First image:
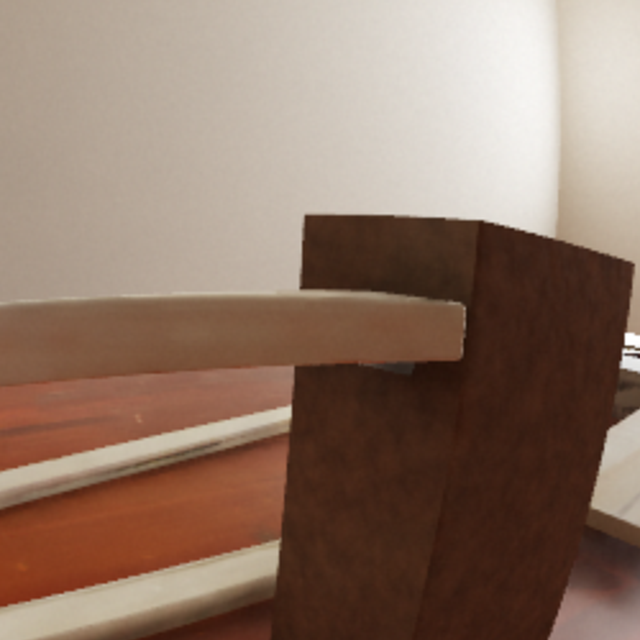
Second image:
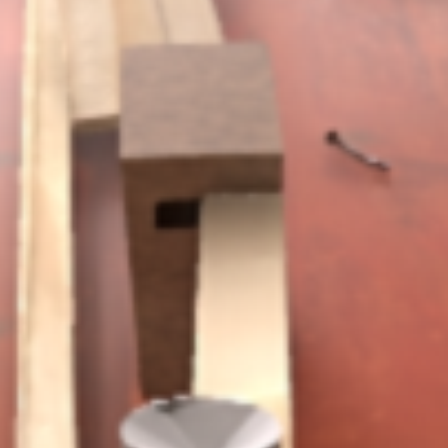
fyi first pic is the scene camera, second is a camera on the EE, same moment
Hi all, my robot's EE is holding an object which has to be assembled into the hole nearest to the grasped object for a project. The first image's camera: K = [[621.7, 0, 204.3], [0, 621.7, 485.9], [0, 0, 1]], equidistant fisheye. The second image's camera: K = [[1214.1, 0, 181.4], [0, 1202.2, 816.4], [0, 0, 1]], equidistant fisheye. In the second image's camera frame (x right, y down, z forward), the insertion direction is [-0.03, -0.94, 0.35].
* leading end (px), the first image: (416, 323)
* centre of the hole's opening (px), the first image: (365, 335)
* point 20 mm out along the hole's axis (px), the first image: (233, 339)
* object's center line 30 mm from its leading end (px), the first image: (178, 323)
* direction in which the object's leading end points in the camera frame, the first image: [0.91, -0.13, 0.40]
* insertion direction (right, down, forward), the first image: [0.88, -0.15, 0.45]
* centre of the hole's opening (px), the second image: (199, 213)
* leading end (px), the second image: (242, 202)
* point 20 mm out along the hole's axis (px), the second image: (203, 278)
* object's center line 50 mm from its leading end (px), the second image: (242, 379)
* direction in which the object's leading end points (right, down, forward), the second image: [0.03, -0.94, 0.34]
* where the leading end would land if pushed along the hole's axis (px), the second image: (242, 201)
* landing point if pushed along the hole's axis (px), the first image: (417, 323)

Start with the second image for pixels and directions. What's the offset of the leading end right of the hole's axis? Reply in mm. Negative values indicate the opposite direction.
9.0

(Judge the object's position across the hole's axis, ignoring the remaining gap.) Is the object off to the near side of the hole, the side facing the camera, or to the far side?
near

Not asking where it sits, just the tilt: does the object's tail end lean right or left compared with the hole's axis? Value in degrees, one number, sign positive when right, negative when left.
-4
